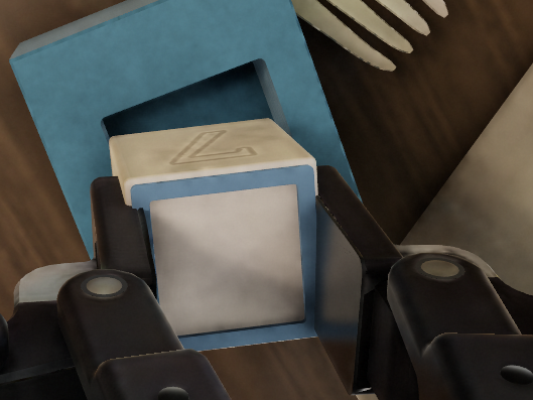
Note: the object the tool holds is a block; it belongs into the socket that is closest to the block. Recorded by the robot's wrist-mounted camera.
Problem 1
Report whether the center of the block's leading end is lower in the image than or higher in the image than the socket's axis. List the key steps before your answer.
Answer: Leading end at x=196, y=205, socket at x=210, y=168
Gap along the axis ≈ 10.8 mm
Pushed straight in, it lands at x=190, y=191
Its miss has a component of 23.3 px toward the bottom of the picture
Scale that way ≈ 5.02 px/mm
Offset = 23.3 / 5.02 = 4.6 mm
=> lower
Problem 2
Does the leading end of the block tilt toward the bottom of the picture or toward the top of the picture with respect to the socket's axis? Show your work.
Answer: Leading end at x=196, y=205
30 mm back along its center line: x=230, y=261
If it were straight, that would be at x=219, y=252
The difference has a component of 9.0 px toward the bottom of the picture
At about 6.2 px/mm, that's 9.0 / 6.2 = 1.5 mm
Its back end leans asin(1.5 / 30) = 3° that way, so its leading end points toward the top of the picture
=> up
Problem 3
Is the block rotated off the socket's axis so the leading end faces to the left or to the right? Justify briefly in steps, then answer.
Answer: Leading end at x=196, y=205
30 mm back along its center line: x=230, y=261
If it were straight, that would be at x=219, y=252
The difference has a component of 11.7 px to the right
At about 6.46 px/mm, that's 11.7 / 6.46 = 1.8 mm
Its back end leans asin(1.8 / 30) = 3° that way, so its leading end points to the left
=> left
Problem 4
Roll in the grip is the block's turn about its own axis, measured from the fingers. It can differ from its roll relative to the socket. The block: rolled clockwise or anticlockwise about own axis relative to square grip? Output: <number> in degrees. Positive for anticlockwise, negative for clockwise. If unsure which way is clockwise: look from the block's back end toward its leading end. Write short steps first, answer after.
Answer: Across its leading end, its midline runs from x=116, y=215 to x=277, y=194
Square in the fingers, that would run from x=116, y=209 to x=277, y=200
So it's rolled about 4° anticlockwise
=> 4
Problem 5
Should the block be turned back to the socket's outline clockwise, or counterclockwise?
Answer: counterclockwise
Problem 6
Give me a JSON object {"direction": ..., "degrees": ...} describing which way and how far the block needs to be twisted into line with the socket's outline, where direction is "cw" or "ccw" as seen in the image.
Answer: {"direction": "ccw", "degrees": 15}
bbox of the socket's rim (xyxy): [98, 55, 320, 276]
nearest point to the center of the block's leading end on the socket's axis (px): x=218, y=180
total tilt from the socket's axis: 4°
